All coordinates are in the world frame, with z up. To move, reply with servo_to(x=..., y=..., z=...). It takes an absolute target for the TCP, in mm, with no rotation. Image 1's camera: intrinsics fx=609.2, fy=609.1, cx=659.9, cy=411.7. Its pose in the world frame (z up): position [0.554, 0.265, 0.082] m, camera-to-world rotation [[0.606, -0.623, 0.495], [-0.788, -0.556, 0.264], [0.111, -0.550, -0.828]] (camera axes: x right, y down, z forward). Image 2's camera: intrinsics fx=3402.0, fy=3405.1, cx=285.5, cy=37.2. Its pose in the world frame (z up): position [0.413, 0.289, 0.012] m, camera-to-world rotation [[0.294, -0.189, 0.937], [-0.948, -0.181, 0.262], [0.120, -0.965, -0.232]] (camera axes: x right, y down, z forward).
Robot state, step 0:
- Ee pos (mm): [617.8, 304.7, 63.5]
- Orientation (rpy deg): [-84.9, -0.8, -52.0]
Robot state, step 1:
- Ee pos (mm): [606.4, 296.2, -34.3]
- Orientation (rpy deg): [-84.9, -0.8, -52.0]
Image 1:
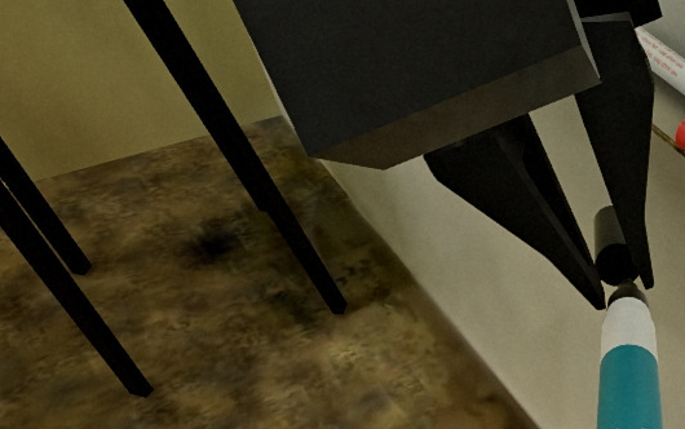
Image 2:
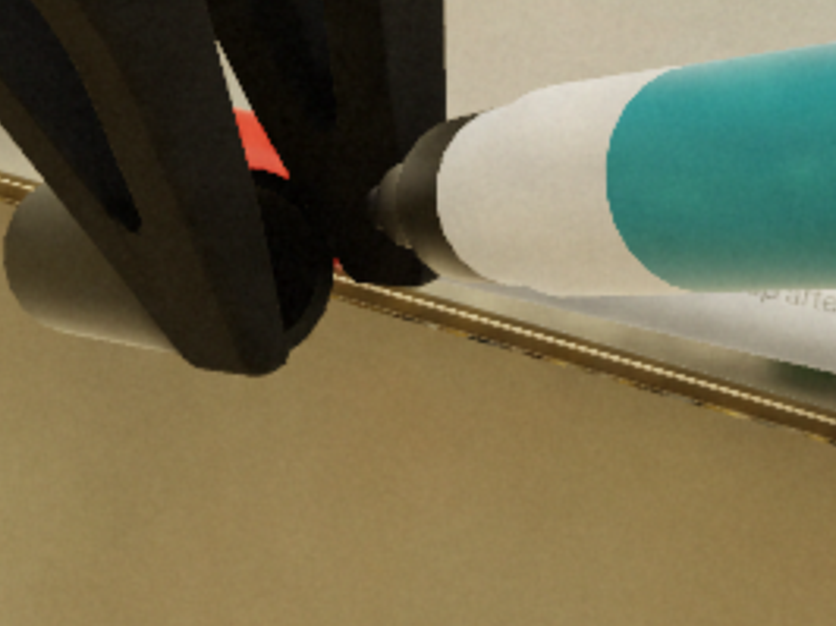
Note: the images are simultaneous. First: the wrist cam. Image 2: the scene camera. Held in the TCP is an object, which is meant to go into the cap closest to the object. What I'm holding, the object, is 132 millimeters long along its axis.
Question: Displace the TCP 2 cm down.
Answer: servo_to(x=606.4, y=296.2, z=-54.3)
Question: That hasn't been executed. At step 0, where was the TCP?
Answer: [617.8, 304.7, 63.5]
